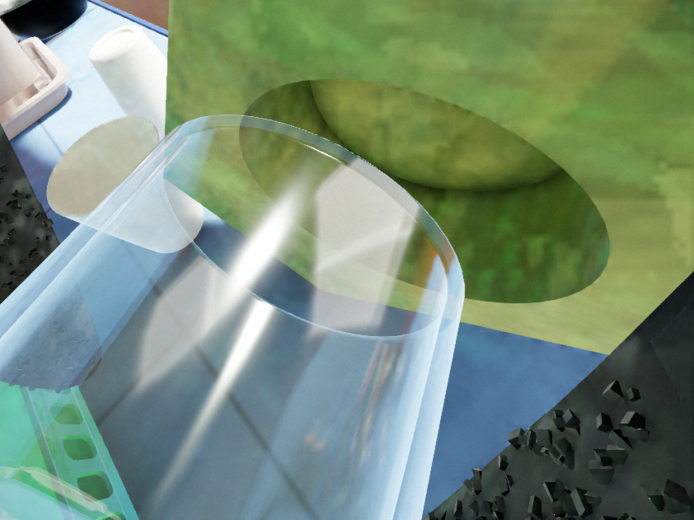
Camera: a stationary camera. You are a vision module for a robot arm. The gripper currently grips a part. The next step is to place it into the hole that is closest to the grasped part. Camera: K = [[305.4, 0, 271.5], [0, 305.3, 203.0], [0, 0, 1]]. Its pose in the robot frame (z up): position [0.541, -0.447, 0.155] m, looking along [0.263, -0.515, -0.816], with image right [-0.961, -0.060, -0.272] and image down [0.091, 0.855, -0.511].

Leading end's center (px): (283, 253)
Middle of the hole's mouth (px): (373, 215)
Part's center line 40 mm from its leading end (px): (176, 440)
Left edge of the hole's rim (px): (239, 145)
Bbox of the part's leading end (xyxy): [155, 114, 464, 341]
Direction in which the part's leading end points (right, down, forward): [0.46, -0.68, 0.57]
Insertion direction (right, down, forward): [0.52, -0.79, 0.32]
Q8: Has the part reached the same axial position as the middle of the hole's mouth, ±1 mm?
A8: No
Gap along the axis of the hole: 18.0 mm
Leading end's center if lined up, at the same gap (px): (339, 281)
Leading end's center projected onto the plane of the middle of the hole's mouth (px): (318, 194)
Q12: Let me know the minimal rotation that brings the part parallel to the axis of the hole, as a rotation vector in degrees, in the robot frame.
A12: [-12, 7, -7]
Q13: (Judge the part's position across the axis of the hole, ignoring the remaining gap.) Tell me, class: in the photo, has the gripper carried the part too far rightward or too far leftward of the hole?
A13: It has carried it too far leftward.
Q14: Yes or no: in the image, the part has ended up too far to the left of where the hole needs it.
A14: Yes
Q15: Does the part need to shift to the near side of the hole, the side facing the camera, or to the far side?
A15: near
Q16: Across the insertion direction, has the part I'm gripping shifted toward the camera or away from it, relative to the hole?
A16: It has shifted away from the camera.
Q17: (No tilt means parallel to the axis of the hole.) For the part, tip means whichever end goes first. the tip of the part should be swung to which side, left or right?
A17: right
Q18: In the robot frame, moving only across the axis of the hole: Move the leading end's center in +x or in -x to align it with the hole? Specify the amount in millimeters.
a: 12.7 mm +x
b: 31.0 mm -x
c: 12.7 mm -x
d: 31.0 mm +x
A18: c
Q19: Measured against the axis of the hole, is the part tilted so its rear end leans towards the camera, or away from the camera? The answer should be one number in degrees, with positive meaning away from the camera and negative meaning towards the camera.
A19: -16
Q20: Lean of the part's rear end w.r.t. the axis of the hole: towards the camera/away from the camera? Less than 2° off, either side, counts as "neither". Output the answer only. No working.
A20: Towards
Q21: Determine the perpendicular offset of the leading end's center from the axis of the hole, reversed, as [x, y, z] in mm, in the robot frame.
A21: [-12.7, 7.1, -0.5]
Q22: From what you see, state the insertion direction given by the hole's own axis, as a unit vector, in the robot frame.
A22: [-0.49, -0.87, 0.00]
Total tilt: 16°
